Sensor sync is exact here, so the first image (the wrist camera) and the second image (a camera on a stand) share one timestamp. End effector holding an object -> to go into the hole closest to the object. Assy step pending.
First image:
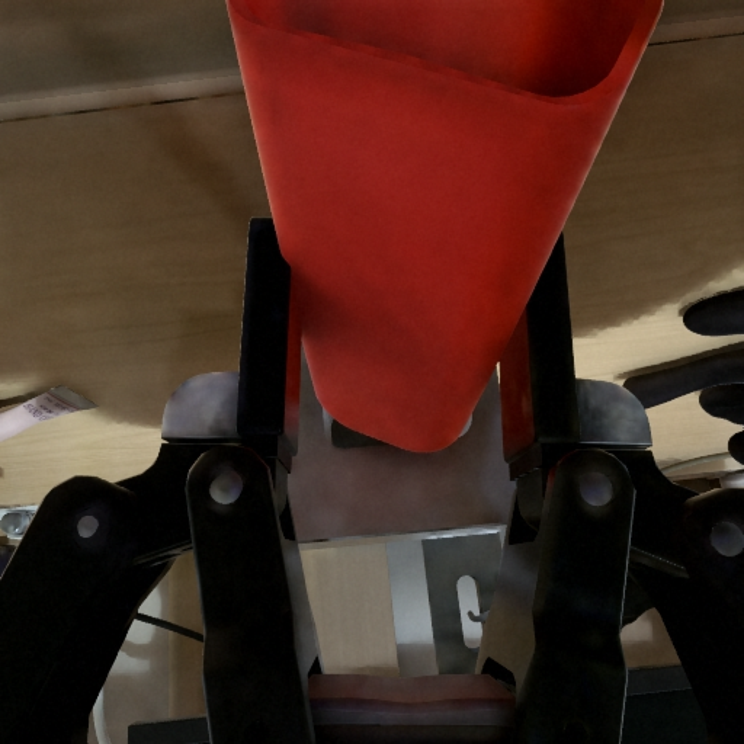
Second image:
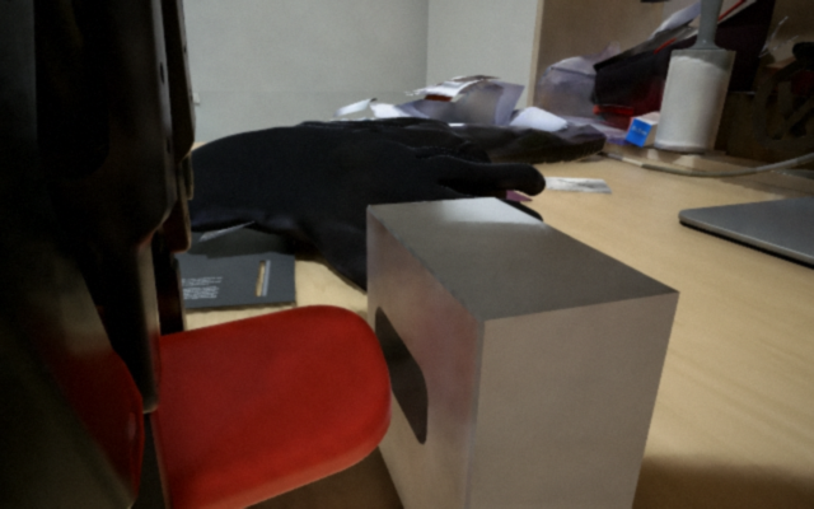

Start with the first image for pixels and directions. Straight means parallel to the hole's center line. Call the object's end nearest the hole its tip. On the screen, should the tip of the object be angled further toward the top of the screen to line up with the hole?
Yes
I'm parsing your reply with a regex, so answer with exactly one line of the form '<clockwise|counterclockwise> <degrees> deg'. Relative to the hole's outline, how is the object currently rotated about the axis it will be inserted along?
clockwise 27 deg
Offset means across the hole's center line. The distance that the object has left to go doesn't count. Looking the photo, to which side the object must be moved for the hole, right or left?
Right
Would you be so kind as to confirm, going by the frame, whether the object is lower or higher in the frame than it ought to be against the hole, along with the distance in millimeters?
Lower, 3.2 mm
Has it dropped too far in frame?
Yes
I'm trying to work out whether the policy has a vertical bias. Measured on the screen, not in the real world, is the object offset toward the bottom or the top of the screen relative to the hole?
Bottom
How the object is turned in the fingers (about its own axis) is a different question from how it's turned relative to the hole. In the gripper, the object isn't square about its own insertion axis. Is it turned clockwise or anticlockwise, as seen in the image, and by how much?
clockwise, 21°
